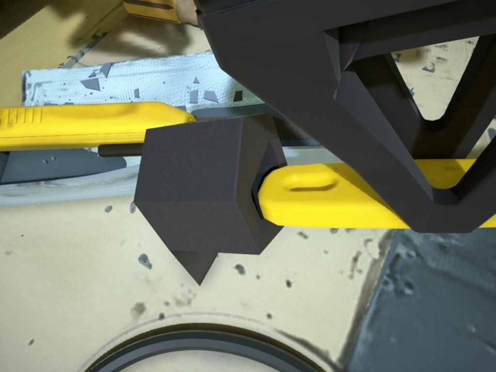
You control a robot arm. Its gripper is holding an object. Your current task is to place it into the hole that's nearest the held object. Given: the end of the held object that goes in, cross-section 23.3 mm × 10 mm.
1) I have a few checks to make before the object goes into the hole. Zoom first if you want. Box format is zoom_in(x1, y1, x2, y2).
zoom_in(190, 120, 370, 300)
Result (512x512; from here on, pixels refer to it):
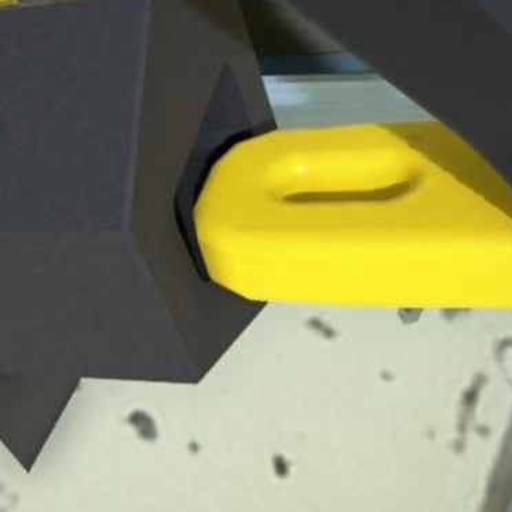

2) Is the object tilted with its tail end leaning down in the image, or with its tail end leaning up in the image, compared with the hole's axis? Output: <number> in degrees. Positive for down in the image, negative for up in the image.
0

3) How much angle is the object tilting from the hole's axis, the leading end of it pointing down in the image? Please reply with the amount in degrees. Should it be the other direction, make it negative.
0

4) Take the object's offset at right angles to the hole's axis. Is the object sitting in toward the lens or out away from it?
in

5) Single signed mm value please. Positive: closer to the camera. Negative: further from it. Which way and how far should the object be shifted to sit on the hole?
-4.6

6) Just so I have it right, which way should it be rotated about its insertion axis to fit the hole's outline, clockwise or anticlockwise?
Anticlockwise

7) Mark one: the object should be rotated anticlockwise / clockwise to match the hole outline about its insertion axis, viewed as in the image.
anticlockwise
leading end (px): (208, 211)
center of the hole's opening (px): (217, 169)
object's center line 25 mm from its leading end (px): (414, 209)
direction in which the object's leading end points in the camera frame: [-0.91, 0.02, 0.41]
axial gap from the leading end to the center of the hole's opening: 0.4 mm
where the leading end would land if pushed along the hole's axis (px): (205, 211)
